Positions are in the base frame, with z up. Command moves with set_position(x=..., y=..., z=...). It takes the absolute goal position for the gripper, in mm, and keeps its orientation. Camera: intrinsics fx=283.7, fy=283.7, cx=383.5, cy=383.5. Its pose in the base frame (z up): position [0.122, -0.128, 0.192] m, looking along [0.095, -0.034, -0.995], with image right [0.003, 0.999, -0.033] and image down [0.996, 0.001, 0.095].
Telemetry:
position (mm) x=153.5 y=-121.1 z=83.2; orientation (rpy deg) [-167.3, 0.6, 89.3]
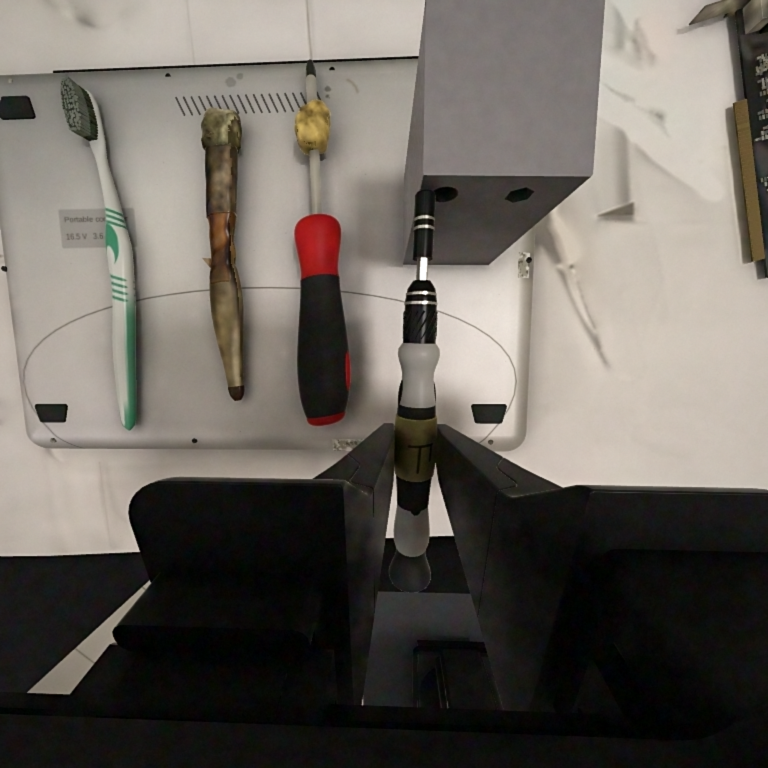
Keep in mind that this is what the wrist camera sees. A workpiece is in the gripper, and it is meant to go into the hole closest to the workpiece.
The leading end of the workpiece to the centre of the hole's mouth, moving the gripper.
set_position(x=152.0, y=-114.5, z=79.8)
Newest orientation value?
[-167.3, 0.6, 89.3]
